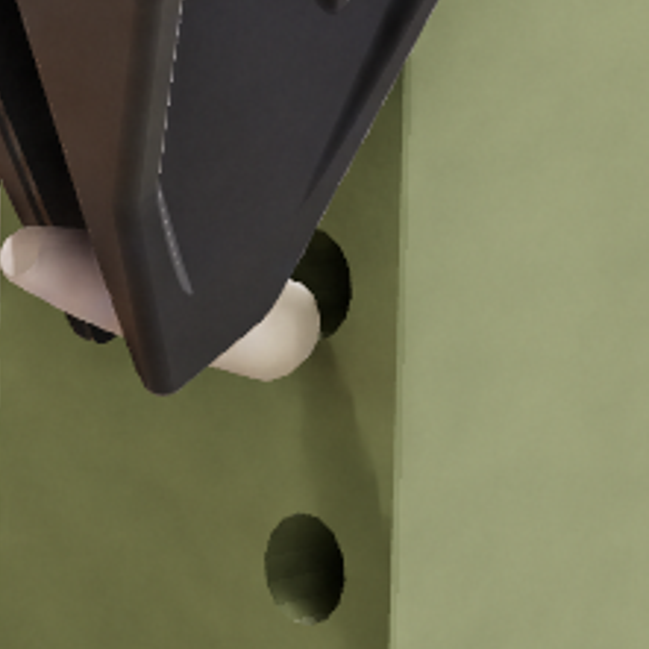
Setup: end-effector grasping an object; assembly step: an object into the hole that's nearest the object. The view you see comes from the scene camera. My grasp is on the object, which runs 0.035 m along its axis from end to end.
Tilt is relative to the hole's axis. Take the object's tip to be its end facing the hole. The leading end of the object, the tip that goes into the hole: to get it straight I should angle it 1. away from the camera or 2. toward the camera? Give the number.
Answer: 2
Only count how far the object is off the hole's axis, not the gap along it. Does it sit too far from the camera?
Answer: Yes.
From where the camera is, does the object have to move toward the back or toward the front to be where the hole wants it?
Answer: front
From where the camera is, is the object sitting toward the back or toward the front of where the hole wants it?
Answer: back
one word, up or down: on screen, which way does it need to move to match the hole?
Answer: up
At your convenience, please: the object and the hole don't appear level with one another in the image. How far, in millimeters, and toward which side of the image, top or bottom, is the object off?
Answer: Toward the bottom, 3.5 mm
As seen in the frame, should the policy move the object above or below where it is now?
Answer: Above
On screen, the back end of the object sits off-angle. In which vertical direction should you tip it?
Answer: Down
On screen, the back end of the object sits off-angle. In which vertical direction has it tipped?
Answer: Up
